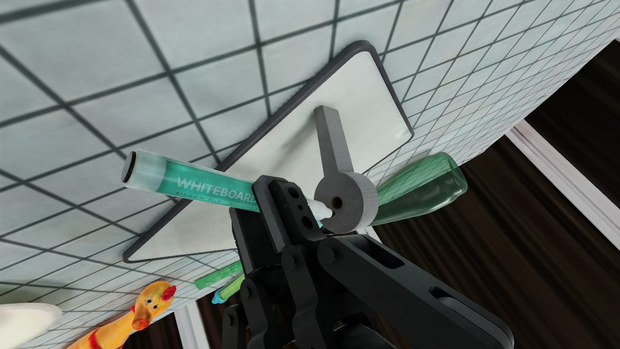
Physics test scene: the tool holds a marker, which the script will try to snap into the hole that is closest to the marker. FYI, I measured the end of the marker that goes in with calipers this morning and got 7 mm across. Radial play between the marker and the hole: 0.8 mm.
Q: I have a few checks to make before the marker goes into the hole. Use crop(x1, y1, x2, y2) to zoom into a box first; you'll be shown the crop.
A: crop(290, 160, 390, 260)
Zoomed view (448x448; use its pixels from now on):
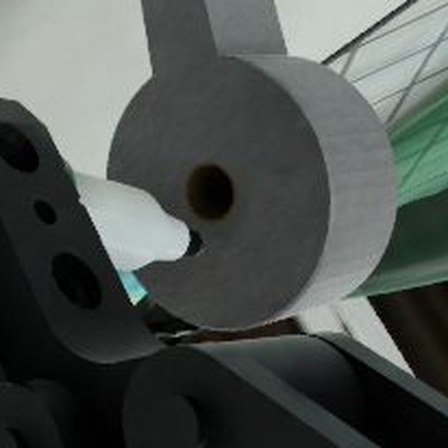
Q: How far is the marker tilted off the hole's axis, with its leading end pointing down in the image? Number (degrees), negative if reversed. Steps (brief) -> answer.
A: Leading end at (202, 246)
20 mm back along its center line: (114, 225)
If it were straight, that would be at (119, 262)
The difference has a component of 37.6 px up in the image
At about 7.19 px/mm, that's 37.6 / 7.19 = 5.2 mm
Its rear end leans asin(5.2 / 20) = 15° that way, so its leading end points down in the image
Answer: +15
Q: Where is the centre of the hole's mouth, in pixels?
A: (209, 192)
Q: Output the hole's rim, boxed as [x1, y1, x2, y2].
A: [187, 164, 232, 220]
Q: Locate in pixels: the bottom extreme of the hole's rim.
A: (214, 220)
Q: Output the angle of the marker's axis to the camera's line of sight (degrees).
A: 40°
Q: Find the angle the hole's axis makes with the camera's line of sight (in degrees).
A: 35°
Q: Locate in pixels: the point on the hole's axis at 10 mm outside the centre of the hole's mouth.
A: (171, 197)
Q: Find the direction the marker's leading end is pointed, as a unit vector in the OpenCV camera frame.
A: [0.69, 0.25, 0.68]
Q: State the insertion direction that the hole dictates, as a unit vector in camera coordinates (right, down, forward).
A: [0.65, 0.00, 0.76]
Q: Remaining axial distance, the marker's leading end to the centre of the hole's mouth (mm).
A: 3.4 mm
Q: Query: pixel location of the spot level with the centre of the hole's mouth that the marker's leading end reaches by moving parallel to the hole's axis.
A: (215, 243)
